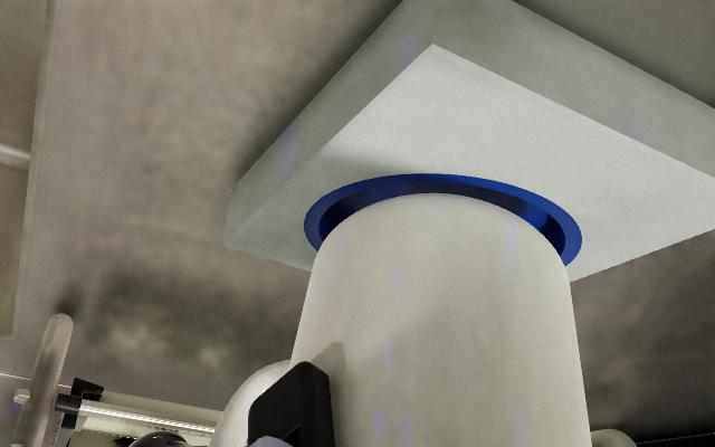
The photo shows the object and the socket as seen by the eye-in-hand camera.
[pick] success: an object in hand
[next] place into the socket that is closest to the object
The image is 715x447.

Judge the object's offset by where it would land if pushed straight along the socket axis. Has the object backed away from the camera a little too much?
No
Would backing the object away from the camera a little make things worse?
No
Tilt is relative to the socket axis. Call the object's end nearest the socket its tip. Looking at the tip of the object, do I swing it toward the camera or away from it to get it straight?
Toward
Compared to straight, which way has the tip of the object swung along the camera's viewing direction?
Away from the camera
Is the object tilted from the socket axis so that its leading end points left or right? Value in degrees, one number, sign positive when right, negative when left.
1
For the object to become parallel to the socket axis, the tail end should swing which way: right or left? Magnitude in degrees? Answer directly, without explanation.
Right, 1 degree
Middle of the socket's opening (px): (439, 242)
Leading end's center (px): (437, 285)
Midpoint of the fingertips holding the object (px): (308, 399)
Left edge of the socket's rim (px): (319, 235)
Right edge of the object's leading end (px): (561, 295)
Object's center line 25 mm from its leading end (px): (432, 342)
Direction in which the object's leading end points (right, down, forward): [0.15, -0.65, 0.75]
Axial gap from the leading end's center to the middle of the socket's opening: 17.8 mm
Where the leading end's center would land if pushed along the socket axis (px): (440, 237)
